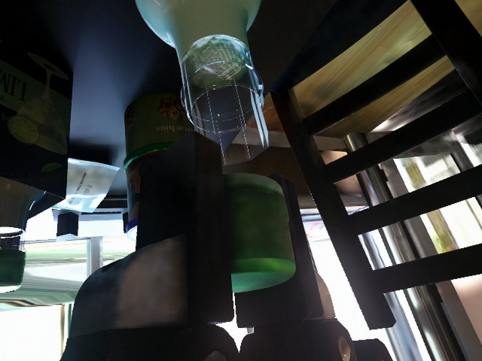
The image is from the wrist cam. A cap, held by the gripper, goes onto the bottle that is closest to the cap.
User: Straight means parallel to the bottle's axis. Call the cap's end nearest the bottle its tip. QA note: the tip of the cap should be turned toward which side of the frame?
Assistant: Left

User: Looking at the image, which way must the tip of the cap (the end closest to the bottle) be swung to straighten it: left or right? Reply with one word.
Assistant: left

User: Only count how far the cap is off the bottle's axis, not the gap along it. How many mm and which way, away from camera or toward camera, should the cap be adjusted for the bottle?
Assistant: 2.3 mm away from the camera.

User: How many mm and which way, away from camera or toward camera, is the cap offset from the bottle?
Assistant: 2.3 mm toward the camera.

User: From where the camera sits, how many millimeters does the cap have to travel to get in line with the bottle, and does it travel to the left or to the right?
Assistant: 3.4 mm, to the right

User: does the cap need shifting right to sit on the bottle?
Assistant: yes

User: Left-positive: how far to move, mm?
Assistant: -3.4 mm

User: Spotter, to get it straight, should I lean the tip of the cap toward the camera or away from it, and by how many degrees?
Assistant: Toward the camera, 6°
